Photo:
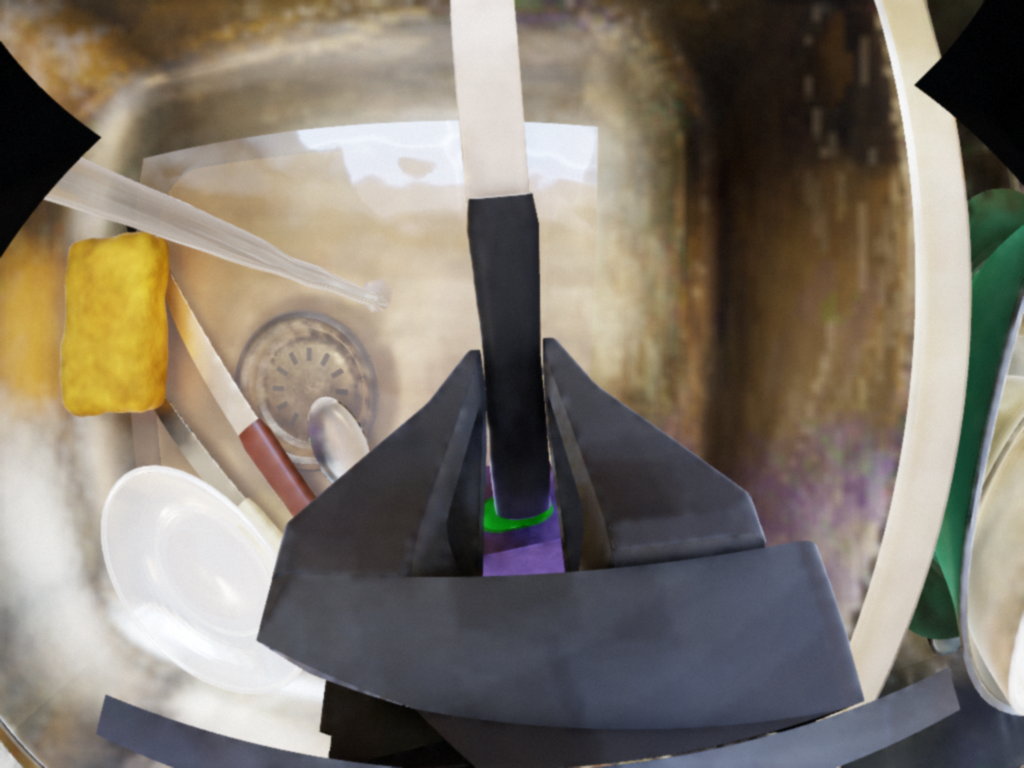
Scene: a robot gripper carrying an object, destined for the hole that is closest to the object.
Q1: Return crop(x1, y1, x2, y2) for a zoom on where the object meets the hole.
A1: crop(360, 350, 610, 600)
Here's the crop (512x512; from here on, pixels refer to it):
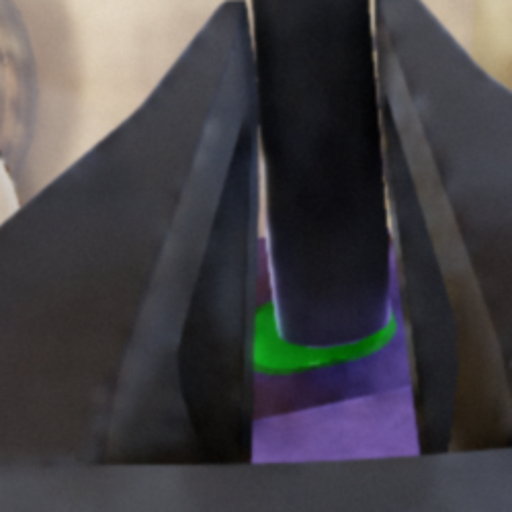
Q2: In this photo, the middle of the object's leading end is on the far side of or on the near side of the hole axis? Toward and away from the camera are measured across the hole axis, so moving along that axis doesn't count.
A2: Near side
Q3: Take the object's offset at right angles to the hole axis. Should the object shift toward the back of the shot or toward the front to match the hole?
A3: Toward the back
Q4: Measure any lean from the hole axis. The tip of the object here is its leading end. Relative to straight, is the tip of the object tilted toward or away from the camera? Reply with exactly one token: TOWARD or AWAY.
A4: AWAY
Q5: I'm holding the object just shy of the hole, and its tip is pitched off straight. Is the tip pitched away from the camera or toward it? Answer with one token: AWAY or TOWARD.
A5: AWAY
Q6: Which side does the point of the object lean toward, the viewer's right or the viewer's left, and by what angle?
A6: The viewer's left, 4.7°
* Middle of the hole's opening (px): (315, 328)
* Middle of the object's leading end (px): (333, 332)
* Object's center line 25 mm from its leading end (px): (324, 206)
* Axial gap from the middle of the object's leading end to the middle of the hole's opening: 1.8 mm
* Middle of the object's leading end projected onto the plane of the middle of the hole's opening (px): (335, 340)
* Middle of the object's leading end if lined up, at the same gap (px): (313, 319)
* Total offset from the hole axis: 4.6 mm
